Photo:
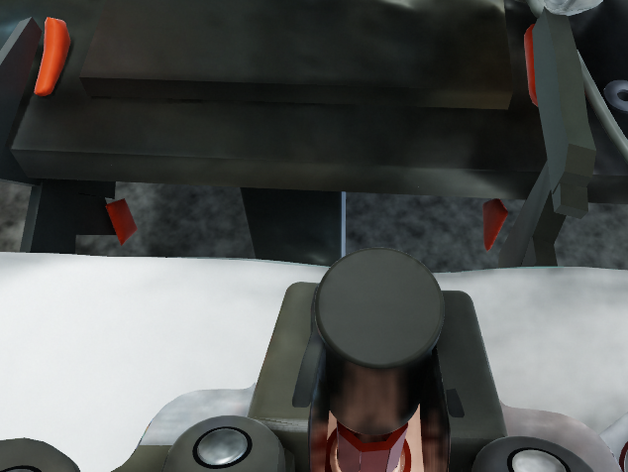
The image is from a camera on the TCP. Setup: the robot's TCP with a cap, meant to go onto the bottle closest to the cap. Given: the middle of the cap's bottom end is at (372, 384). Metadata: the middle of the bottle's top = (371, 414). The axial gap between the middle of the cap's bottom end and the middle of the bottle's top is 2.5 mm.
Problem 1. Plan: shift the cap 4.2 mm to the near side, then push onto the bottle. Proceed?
Yes. It's already straight, so go ahead.

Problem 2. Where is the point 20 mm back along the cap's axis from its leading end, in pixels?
(376, 343)

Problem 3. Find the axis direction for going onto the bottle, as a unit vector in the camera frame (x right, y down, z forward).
[0.01, 0.56, 0.83]

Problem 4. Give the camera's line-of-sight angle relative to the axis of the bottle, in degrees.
15.8

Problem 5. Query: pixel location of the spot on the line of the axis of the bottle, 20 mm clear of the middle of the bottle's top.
(375, 375)

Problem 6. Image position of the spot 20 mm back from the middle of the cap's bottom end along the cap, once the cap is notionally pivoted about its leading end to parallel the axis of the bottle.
(376, 341)

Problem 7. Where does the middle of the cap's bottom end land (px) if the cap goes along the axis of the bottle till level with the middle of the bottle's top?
(372, 389)

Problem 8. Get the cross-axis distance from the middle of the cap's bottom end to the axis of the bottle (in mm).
4.2
